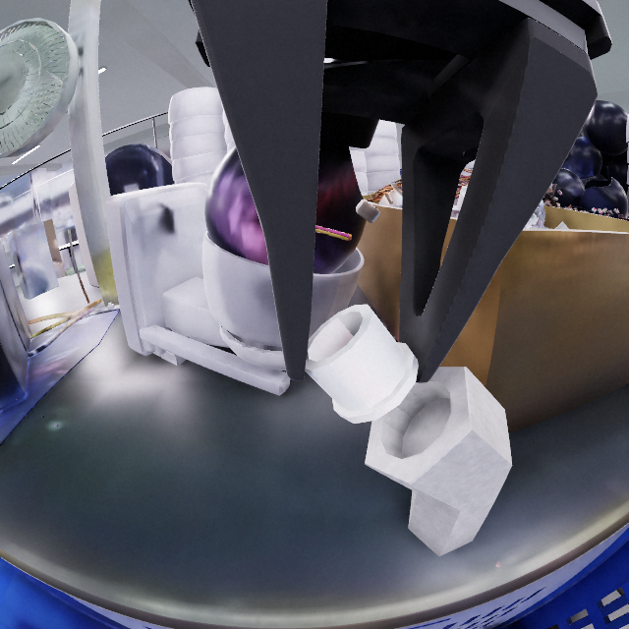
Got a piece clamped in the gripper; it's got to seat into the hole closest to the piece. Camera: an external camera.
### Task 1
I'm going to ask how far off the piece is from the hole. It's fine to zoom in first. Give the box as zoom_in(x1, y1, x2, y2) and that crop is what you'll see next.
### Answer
zoom_in(300, 290, 510, 500)
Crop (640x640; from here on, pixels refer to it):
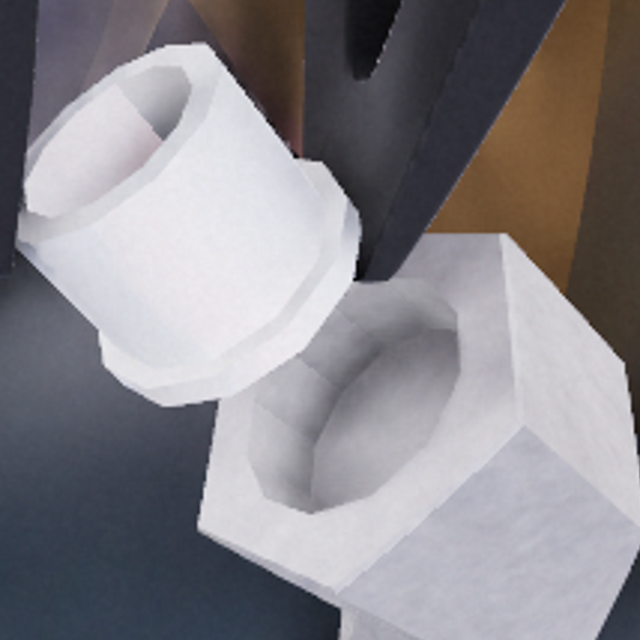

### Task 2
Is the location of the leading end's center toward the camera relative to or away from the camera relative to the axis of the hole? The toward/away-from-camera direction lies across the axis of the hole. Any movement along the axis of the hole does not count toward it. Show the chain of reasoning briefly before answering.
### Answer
Leading end at [232, 284], hole at [348, 390]
Gap along the axis ≈ 18.3 mm
Pushed straight in, it lands at [365, 387]
Its miss has a component of 11.6 px toward the camera
Scale that way ≈ 7.02 px/mm
Offset = 11.6 / 7.02 = 1.7 mm
Final answer: Toward

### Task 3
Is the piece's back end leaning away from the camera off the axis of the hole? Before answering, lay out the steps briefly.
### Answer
If it were straight, the piece would be seen about 58° from end-on
It's seen about 55° from end-on
Its back end leans 58 - 55 = 3° toward the camera, so its leading end points away from the camera
Final answer: No

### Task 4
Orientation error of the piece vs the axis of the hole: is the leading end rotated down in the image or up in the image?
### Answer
Down
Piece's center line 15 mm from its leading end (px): [123, 158]
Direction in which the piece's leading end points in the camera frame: [0.62, 0.72, 0.31]
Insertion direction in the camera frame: [0.75, 0.61, 0.26]
